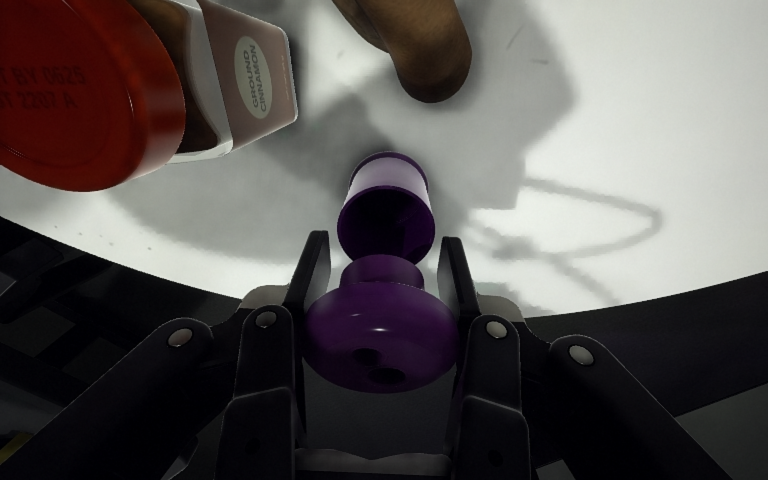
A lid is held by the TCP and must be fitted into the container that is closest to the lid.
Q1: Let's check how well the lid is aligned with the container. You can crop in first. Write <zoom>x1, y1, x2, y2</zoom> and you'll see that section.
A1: <zoom>240, 170, 510, 440</zoom>
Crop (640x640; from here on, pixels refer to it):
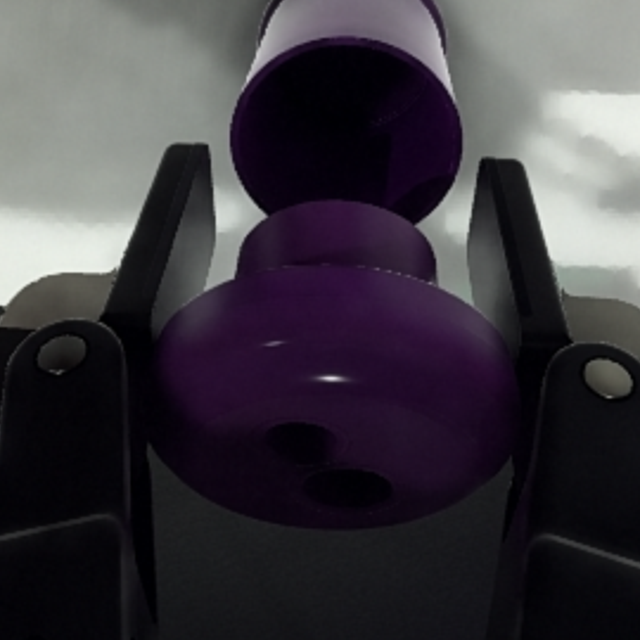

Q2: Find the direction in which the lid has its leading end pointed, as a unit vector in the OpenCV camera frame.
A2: [0.03, -0.68, 0.74]

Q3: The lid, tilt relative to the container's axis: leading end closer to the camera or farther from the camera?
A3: Closer

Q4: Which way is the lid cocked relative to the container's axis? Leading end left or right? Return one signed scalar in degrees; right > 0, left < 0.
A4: -1

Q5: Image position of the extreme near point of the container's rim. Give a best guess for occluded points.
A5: (352, 45)

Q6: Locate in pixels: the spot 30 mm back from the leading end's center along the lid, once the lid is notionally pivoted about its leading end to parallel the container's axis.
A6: (325, 434)

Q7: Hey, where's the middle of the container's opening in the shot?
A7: (345, 148)

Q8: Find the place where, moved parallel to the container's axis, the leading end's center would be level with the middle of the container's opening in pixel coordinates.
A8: (344, 165)

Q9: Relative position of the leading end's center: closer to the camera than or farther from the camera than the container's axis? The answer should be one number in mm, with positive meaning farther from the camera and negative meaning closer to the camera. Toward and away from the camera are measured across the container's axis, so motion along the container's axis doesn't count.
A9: 3

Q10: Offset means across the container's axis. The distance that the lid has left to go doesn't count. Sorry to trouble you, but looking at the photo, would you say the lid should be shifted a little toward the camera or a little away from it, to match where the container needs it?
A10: toward

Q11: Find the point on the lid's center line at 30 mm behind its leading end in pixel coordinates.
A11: (328, 471)

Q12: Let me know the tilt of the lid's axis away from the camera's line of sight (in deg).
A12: 51°

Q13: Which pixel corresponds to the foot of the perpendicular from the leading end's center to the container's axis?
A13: (338, 250)

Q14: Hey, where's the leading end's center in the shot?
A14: (337, 269)

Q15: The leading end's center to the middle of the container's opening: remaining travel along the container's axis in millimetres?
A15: 32 mm
